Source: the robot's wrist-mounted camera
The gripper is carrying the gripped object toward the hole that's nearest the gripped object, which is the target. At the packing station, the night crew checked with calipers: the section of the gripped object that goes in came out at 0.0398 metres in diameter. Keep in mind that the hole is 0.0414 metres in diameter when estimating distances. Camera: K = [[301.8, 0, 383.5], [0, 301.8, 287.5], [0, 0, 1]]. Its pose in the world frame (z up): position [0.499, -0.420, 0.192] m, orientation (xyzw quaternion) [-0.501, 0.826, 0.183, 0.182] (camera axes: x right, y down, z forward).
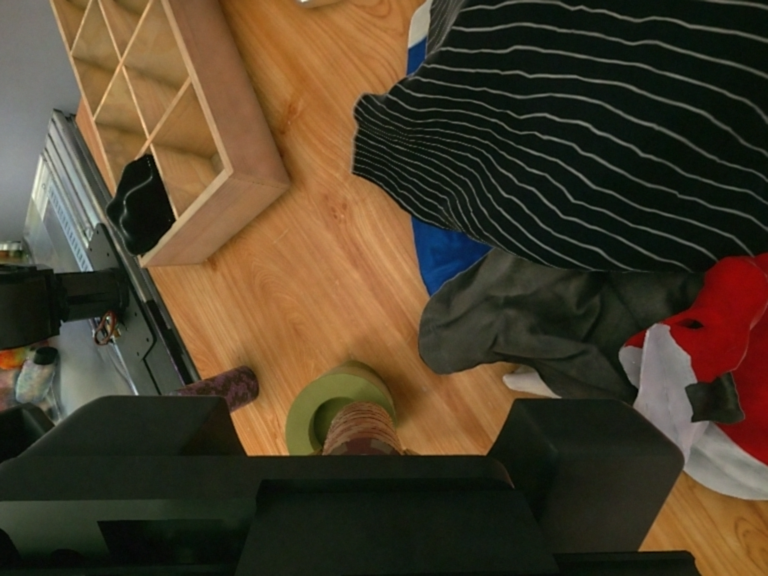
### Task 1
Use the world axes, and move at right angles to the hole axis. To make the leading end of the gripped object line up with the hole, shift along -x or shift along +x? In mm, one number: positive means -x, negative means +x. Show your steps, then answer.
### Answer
Move right ≈ -13.4 mm, along [-0.68, -0.62, -0.39]
Move farther from the camera ≈ 4.6 mm, along [-0.73, 0.58, 0.37]
x: -13.4 × -0.68 + 4.6 × -0.73 = 5.8 mm
Answer: -5.8
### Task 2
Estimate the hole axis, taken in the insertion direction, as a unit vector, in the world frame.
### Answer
[0.00, 0.54, -0.84]
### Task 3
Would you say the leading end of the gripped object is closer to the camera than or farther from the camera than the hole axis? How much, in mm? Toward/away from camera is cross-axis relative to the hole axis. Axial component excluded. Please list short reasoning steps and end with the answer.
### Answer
Leading end at x=362, y=434, hole at x=340, y=430
Gap along the axis ≈ 9.0 mm
Pushed straight in, it lands at x=363, y=429
Its miss has a component of 7.7 px closer to the camera
Scale that way ≈ 1.66 px/mm
Offset = 7.7 / 1.66 = 4.6 mm
Answer: closer, 4.6 mm
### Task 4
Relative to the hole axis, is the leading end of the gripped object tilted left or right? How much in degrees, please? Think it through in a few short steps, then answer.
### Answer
Leading end at x=362, y=434
30 mm back along its center line: x=362, y=454
If it were straight, that would be at x=357, y=455
The difference has a component of 4.1 px right
At about 1.98 px/mm, that's 4.1 / 1.98 = 2.1 mm
Its back end leans asin(2.1 / 30) = 4° that way, so its leading end points left
Answer: left, 4°
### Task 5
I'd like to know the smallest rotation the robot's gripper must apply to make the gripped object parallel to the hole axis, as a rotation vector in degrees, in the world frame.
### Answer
[-4, 1, 1]
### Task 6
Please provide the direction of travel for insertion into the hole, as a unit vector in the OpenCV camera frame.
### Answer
[0.00, 0.13, 0.99]
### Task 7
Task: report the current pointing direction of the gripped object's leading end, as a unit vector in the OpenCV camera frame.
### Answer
[-0.08, 0.15, 0.99]
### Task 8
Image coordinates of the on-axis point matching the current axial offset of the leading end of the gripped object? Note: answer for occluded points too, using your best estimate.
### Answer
x=338, y=435
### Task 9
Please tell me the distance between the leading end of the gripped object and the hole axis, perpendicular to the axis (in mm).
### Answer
14.2 mm
